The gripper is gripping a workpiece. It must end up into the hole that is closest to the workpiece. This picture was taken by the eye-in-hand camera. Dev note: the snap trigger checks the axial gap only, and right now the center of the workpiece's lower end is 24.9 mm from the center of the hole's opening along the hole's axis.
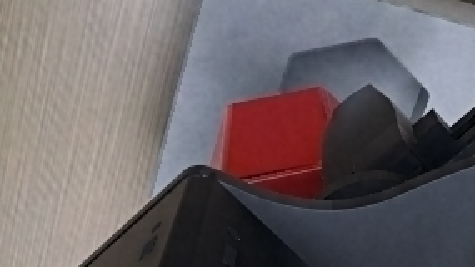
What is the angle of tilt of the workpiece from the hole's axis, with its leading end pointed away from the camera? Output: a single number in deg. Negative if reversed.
0

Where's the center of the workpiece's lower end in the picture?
(293, 168)

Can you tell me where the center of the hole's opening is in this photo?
(348, 114)

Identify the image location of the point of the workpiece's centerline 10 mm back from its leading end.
(295, 187)

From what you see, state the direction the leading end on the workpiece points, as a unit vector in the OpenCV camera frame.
[-0.11, -0.37, 0.92]

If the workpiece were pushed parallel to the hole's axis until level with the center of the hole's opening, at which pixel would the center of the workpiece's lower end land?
(290, 127)

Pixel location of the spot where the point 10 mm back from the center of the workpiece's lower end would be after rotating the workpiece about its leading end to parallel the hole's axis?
(295, 187)
